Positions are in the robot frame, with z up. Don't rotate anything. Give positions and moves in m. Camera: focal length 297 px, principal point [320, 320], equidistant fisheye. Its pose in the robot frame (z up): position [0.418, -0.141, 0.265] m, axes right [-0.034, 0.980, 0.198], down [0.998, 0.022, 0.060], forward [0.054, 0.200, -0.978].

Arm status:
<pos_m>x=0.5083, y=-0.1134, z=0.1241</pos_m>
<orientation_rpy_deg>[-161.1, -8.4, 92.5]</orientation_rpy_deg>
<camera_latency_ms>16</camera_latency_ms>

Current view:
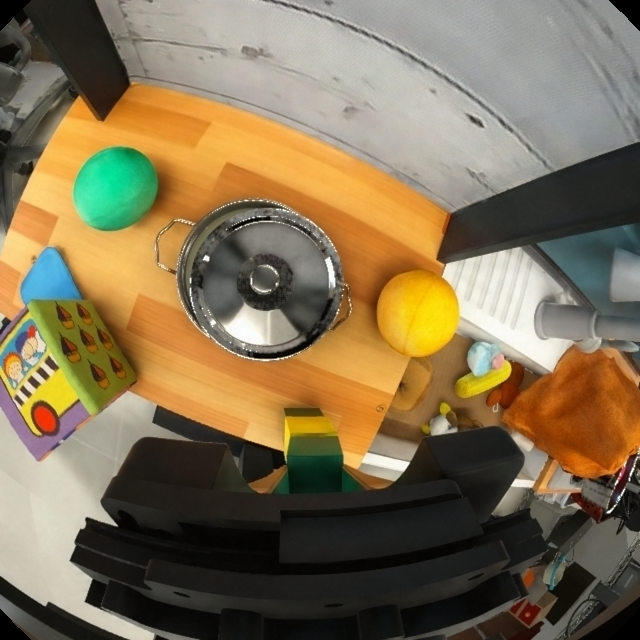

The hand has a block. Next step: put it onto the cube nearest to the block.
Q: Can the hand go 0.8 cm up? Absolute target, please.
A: x=0.5083, y=-0.1134, z=0.1321
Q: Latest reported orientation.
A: [-161.1, -8.4, 92.5]
